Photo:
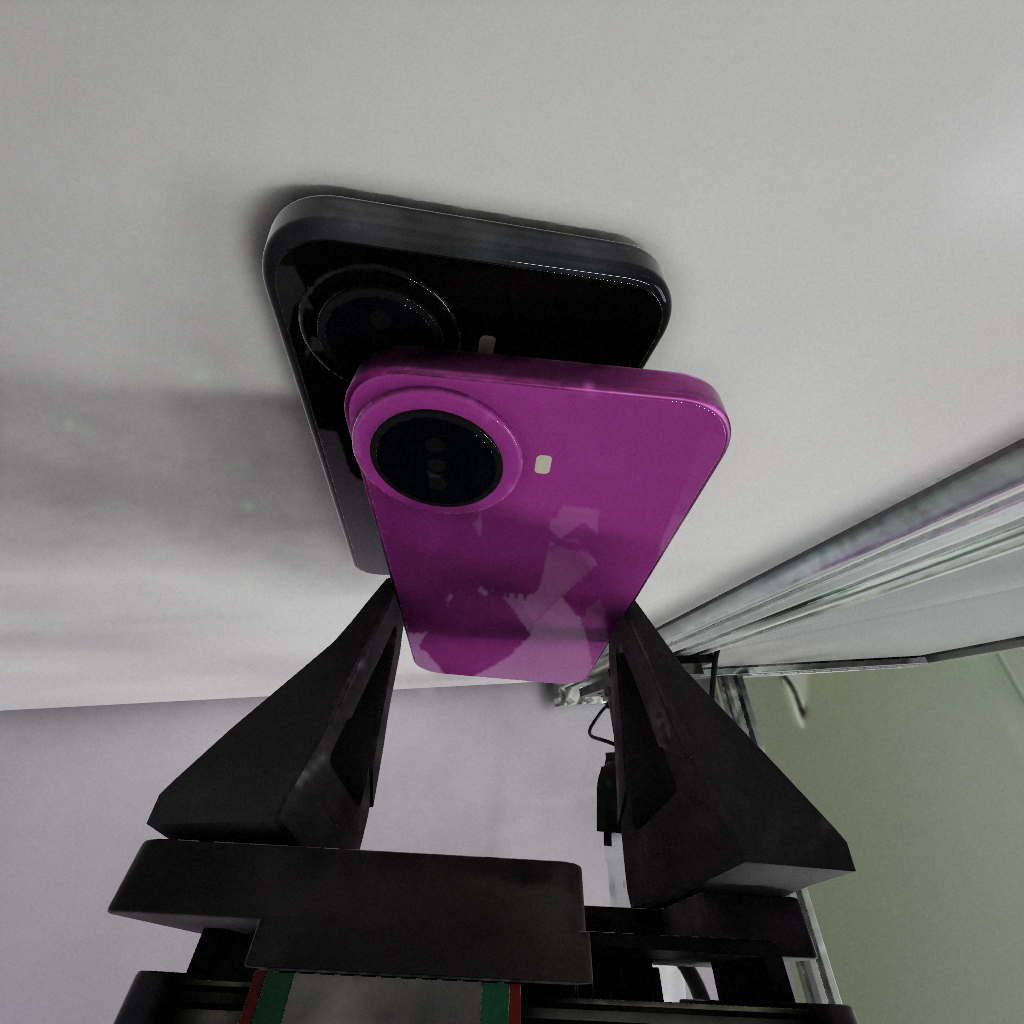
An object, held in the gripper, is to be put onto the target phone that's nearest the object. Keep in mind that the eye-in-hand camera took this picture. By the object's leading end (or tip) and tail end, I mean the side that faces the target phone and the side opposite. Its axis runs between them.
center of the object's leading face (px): (514, 573)
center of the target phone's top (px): (454, 492)
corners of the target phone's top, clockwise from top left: (236, 212), (701, 282), (520, 576), (355, 576)
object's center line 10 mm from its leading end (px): (512, 603)
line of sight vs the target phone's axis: 60 degrees
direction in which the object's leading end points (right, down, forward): [0.06, -0.77, 0.63]
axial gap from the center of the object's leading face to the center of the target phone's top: 22 mm
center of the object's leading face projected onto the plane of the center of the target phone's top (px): (508, 509)
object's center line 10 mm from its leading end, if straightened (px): (516, 606)
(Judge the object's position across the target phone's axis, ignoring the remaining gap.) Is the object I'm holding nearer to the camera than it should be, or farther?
It's farther than it should be.
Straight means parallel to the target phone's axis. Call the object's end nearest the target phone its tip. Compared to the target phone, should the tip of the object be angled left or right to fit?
Left.
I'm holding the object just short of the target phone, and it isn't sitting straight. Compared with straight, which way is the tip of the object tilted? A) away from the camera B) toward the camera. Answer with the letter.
A
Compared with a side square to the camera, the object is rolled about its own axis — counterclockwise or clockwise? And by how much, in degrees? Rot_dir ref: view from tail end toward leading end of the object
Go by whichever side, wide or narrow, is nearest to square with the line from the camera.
clockwise, 2 degrees
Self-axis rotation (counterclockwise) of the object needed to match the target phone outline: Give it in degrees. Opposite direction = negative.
-7
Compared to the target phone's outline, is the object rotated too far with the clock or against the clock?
against
